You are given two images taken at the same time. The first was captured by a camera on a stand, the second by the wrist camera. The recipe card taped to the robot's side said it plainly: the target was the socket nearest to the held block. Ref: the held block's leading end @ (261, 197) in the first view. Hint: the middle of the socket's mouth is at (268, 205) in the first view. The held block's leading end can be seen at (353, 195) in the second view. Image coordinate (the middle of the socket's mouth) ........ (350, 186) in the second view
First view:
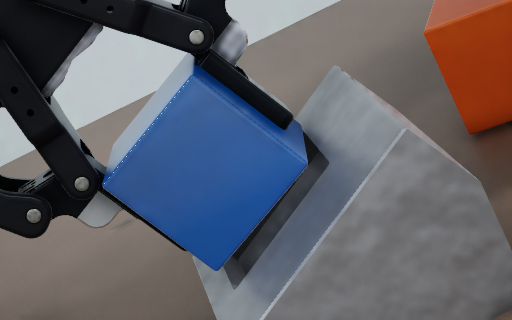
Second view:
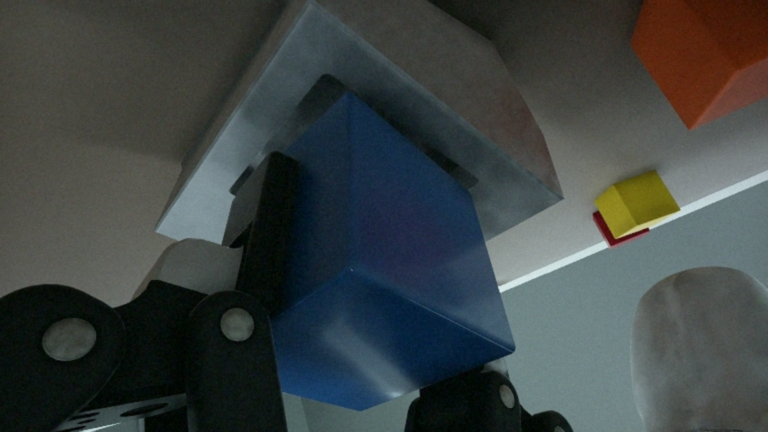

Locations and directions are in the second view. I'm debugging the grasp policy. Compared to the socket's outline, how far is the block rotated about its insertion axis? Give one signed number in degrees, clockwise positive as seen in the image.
6.6°
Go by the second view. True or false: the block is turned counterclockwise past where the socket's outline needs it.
False
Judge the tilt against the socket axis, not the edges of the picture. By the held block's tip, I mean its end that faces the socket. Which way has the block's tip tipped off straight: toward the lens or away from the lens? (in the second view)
Away from the lens, by 3.4°.
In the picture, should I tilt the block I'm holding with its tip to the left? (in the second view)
No
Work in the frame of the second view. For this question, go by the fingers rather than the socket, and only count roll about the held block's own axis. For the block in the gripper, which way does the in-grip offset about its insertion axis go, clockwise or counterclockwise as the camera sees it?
clockwise
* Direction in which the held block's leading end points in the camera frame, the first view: [0.78, 0.60, 0.19]
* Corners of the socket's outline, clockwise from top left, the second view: (325, 70), (481, 180), (366, 257), (227, 192)
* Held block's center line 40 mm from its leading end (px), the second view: (356, 322)
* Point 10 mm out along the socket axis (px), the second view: (348, 212)
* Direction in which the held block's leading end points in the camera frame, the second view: [-0.07, -0.74, 0.66]
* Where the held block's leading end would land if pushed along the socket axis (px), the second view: (354, 186)
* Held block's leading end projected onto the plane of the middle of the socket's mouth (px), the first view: (269, 202)
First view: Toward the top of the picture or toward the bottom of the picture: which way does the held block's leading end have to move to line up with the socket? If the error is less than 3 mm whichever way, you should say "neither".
neither
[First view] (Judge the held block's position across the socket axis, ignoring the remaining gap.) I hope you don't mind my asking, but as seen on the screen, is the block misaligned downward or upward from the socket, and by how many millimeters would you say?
Upward, 0.9 mm
